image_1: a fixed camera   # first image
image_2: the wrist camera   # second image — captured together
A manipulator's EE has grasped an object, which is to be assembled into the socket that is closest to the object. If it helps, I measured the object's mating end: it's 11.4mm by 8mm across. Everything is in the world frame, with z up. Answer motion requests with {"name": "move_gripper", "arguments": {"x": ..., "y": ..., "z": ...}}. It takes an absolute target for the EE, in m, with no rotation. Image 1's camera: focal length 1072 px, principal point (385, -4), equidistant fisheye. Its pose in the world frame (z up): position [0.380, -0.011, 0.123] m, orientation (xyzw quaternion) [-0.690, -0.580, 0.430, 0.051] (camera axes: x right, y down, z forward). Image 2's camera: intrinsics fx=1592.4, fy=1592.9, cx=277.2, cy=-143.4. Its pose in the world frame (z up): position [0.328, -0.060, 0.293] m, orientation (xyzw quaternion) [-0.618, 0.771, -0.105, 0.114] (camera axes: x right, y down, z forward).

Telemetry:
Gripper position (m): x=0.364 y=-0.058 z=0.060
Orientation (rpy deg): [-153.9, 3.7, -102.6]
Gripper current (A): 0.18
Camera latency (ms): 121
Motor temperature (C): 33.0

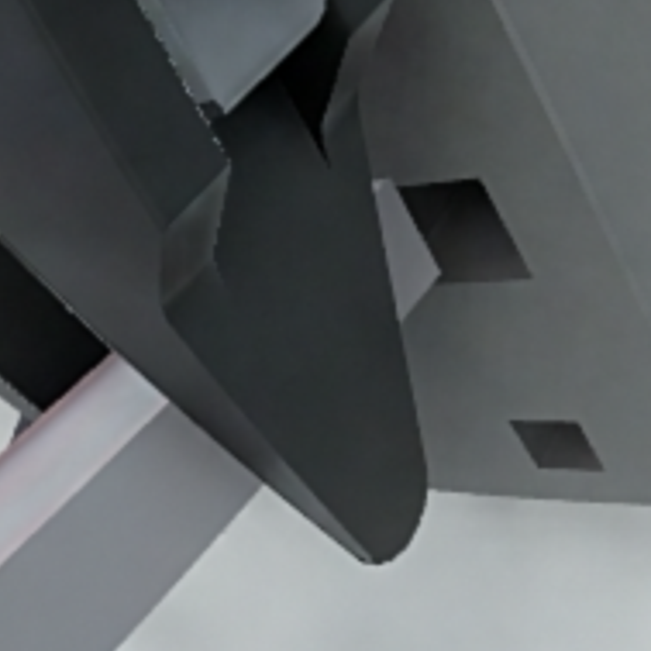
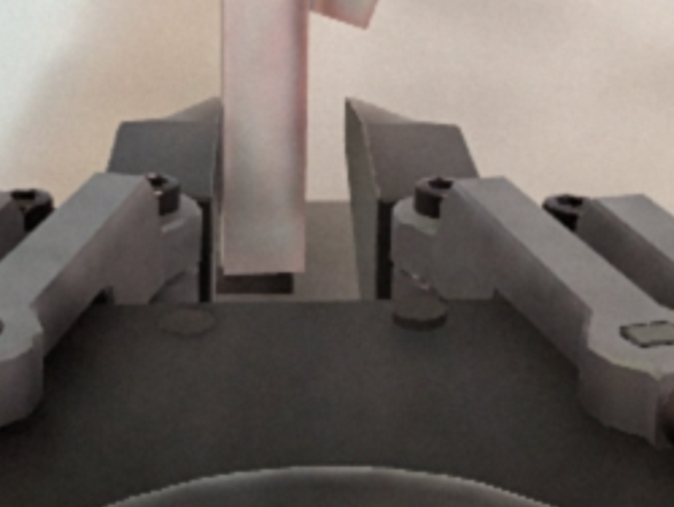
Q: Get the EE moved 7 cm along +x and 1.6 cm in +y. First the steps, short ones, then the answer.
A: Now at x=0.364 y=-0.058 z=0.060
Move by x=0.070 y=0.016 z=0.000
x: 0.364 + 0.070 = 0.434
y: -0.058 + 0.016 = -0.042
z: 0.060 + 0.000 = 0.060
=> {"name": "move_gripper", "arguments": {"x": 0.434, "y": -0.042, "z": 0.060}}
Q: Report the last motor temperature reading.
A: 33.0 C
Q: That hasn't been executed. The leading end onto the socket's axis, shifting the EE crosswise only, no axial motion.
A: {"name": "move_gripper", "arguments": {"x": 0.366, "y": -0.056, "z": 0.056}}
